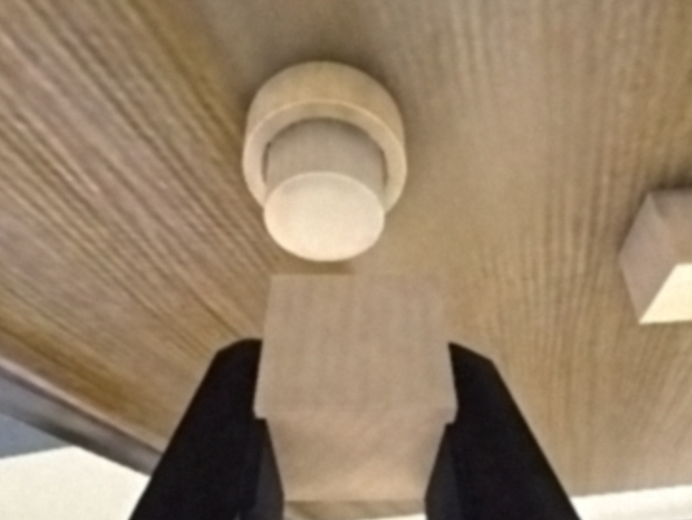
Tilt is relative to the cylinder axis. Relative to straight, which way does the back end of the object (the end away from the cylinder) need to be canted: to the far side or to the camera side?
Far side

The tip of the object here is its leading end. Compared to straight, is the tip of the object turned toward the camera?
No

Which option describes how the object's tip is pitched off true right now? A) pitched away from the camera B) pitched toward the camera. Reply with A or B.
A

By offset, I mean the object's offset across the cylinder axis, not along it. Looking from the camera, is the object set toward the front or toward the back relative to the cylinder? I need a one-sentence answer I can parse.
It is set toward the front.

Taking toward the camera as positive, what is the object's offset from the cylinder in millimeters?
8.5 mm

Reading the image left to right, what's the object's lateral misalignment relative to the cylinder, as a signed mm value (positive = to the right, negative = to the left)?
+6.8 mm

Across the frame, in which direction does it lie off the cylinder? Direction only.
right

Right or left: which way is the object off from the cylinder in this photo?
It's off to the right.
